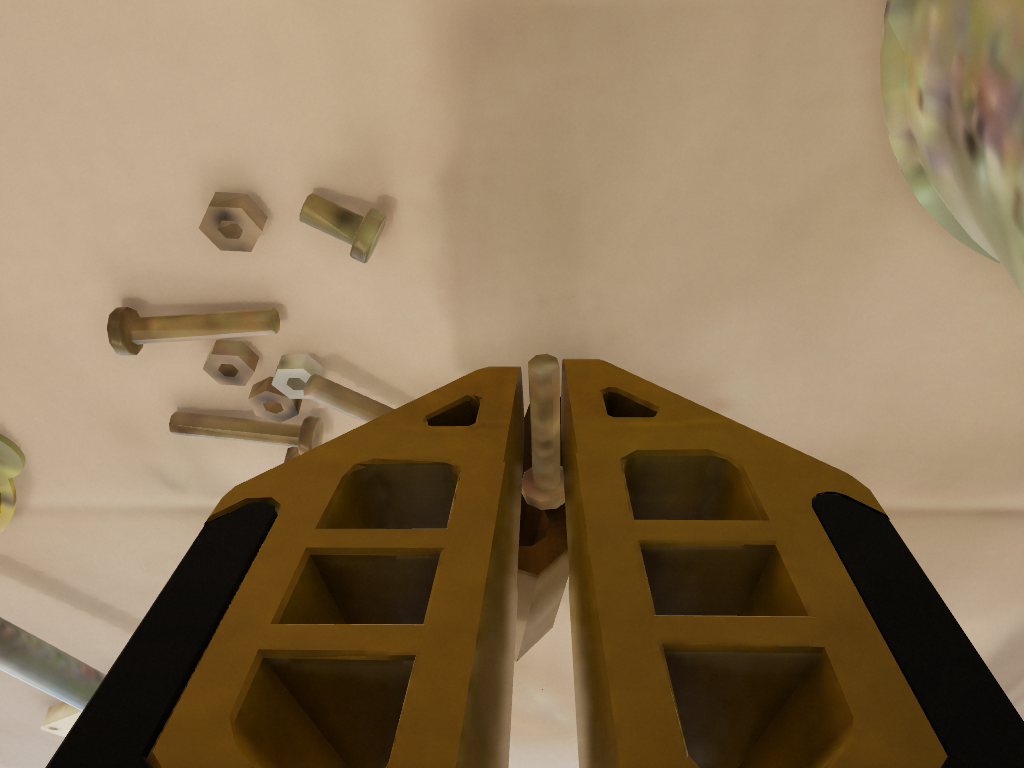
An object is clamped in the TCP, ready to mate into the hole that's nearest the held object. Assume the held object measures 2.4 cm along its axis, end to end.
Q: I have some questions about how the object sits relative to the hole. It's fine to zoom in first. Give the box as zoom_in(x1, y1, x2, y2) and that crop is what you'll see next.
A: zoom_in(420, 320, 700, 600)
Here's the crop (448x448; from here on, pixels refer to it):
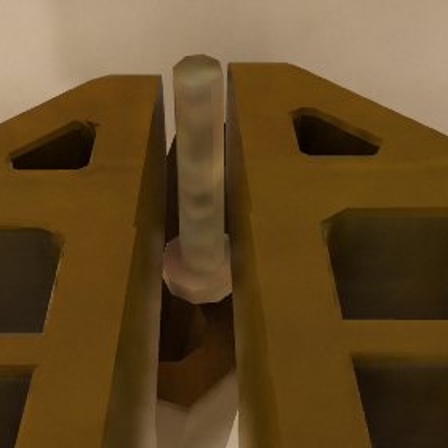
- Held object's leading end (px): (202, 273)
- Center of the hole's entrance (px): (162, 323)
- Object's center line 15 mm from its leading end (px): (200, 148)
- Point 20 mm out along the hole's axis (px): (191, 179)
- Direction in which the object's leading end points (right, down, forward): [0.04, 0.74, 0.67]
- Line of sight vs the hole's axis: 32 deg
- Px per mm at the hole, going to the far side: 10.1
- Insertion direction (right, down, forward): [-0.10, 0.66, 0.75]
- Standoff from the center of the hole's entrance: 0.28 cm
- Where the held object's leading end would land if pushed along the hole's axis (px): (198, 291)
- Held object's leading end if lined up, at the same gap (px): (165, 305)

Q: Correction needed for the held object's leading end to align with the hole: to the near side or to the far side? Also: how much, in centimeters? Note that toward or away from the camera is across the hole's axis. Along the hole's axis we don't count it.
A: Near side, 0.39 cm

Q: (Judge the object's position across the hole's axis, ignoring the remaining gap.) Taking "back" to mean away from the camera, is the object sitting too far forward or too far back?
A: too far back

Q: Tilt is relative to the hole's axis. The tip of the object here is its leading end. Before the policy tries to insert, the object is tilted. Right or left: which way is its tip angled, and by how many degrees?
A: Right, 9 degrees

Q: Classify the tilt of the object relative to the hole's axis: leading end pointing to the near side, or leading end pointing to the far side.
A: Near side

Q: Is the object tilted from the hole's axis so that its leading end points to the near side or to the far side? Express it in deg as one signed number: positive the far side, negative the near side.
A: -5
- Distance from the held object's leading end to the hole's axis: 0.46 cm
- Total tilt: 10 deg
